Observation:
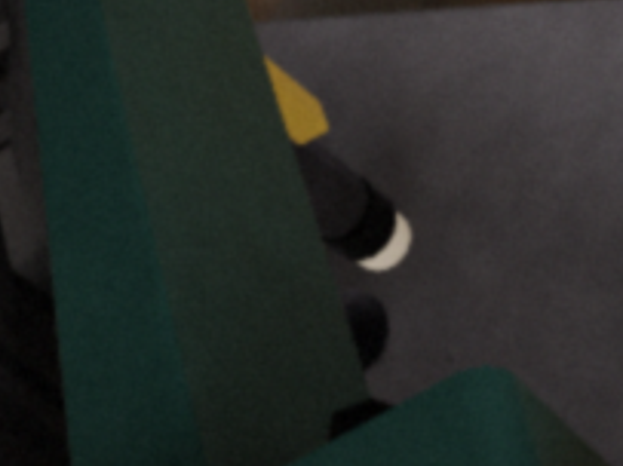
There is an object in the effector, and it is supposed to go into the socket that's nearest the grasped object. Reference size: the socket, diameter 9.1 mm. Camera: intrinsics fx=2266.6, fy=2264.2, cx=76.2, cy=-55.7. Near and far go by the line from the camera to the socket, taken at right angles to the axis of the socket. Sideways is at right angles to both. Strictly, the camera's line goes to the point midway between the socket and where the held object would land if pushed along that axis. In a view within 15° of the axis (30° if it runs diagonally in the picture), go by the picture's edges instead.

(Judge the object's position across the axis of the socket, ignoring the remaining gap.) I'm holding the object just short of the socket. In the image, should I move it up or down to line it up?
down
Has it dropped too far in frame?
No
